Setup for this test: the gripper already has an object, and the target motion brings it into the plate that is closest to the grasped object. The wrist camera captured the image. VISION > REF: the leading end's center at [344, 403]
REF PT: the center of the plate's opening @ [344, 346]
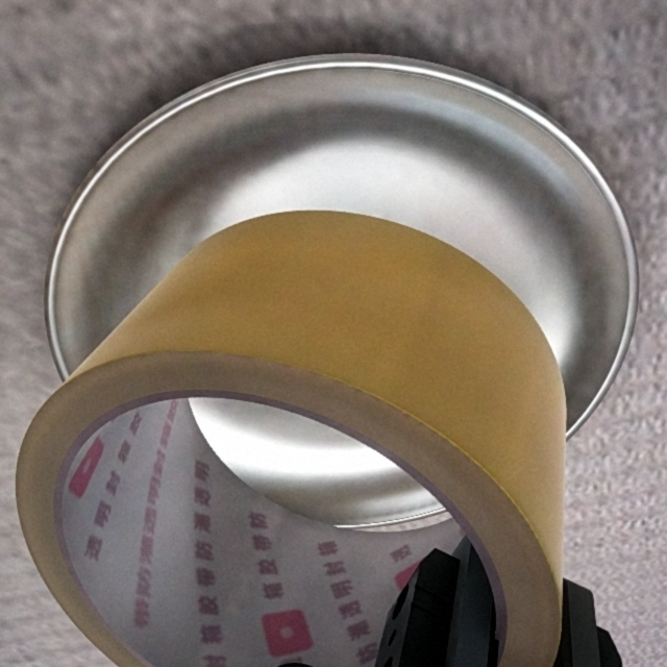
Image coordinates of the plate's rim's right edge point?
[624, 327]
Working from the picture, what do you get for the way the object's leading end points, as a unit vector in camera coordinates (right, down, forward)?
[0.25, -0.50, 0.83]
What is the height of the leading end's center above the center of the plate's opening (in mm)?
20.8 mm
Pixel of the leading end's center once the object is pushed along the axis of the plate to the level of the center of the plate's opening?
[340, 343]
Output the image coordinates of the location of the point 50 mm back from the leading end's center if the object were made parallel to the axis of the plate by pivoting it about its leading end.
[357, 606]
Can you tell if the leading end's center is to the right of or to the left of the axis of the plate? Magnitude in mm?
left, 0.9 mm
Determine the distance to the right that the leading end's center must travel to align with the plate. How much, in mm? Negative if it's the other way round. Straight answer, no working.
0.9
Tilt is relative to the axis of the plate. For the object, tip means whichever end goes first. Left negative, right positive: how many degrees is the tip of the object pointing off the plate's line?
16°
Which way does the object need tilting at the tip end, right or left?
Left
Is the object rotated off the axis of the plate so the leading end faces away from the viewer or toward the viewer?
away
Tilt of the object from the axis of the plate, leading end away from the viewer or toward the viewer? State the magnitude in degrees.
away, 8°
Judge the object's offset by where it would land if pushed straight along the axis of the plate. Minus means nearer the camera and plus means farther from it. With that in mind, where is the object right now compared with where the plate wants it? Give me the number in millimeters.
-1.2 mm
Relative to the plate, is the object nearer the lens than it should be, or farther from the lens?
Nearer
